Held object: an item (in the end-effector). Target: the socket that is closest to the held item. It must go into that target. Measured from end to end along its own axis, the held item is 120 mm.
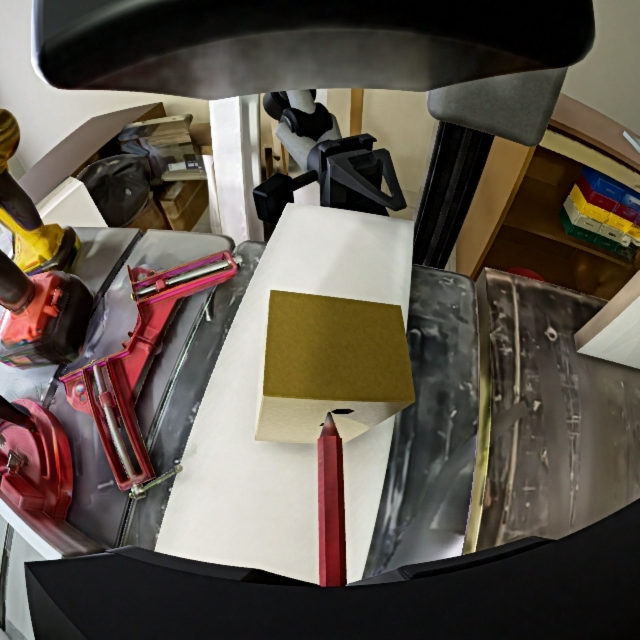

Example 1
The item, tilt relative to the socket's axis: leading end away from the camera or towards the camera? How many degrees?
away, 5°
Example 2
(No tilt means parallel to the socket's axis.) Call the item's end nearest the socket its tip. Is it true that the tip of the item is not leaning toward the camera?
Yes
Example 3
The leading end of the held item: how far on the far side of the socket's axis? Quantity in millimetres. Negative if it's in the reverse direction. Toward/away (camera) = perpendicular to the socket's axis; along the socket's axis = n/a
-6.3
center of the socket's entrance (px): [342, 411]
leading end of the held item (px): [329, 411]
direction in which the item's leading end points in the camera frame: [-0.01, -0.81, 0.59]
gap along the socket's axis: 1.5 mm
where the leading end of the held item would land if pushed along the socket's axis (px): [328, 407]
